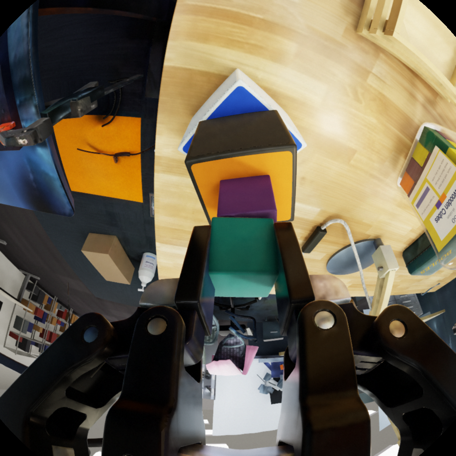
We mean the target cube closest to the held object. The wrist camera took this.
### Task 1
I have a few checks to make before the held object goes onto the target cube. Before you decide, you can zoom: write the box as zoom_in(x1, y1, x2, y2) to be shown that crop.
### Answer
zoom_in(190, 190, 310, 310)
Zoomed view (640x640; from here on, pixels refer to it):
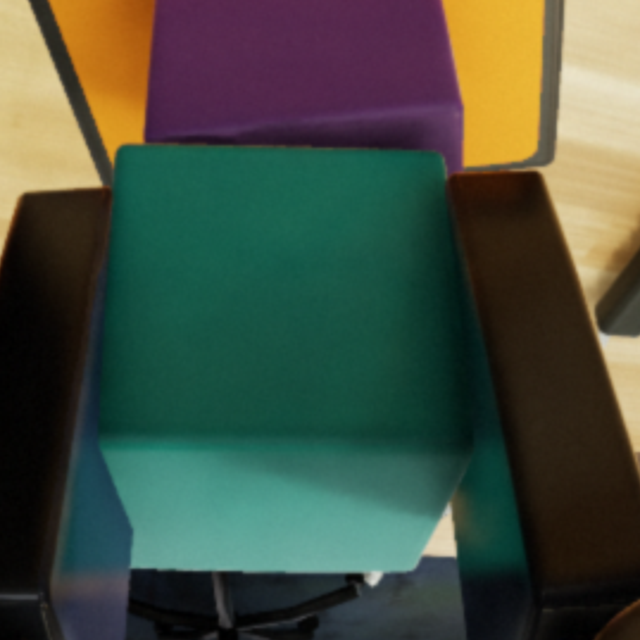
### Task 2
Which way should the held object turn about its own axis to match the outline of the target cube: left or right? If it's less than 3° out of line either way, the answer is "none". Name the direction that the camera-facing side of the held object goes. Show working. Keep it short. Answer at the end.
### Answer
Across its leading end, its midline runs from (124, 235) to (420, 242)
Matched to the target cube, that would run from (127, 250) to (422, 226)
So it's rolled about 10° right
Answer: left
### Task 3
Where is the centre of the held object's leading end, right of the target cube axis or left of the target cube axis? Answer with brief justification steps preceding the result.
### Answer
Leading end at (273, 239), target cube at (317, 224)
Gap along the axis ≈ 1.3 mm
Pushed straight on, it lands at (272, 227)
Its miss has a component of 44.2 px left
Scale that way ≈ 11.75 px/mm
Offset = 44.2 / 11.75 = 3.8 mm
Answer: left
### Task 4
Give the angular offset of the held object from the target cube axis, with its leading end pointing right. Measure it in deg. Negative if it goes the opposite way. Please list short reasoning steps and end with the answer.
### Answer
Leading end at (273, 239)
20 mm back along its center line: (274, 455)
If it were straight, that would be at (277, 453)
The difference has a component of 2.6 px left
At about 13.44 px/mm, that's 2.6 / 13.44 = 0.2 mm
Its tail end leans asin(0.2 / 20) = 1° that way, so its leading end points right
Answer: 1
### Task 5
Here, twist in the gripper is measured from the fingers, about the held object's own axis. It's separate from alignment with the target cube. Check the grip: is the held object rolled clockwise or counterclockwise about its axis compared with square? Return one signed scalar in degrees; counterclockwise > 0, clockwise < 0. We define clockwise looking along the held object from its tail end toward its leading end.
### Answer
-5
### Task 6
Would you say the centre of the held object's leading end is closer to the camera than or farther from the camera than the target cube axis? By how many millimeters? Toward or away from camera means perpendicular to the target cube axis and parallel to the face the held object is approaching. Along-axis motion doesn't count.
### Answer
farther, 0.2 mm
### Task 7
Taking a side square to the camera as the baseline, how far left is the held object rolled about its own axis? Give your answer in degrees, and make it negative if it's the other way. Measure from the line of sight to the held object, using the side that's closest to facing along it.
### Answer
-3
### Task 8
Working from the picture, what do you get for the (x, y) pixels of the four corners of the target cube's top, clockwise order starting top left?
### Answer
(138, 139), (466, 106), (463, 294), (196, 317)
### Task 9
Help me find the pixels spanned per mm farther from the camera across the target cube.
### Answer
7.2
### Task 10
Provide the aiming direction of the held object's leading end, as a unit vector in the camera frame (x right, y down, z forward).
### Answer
[0.03, -0.79, 0.61]
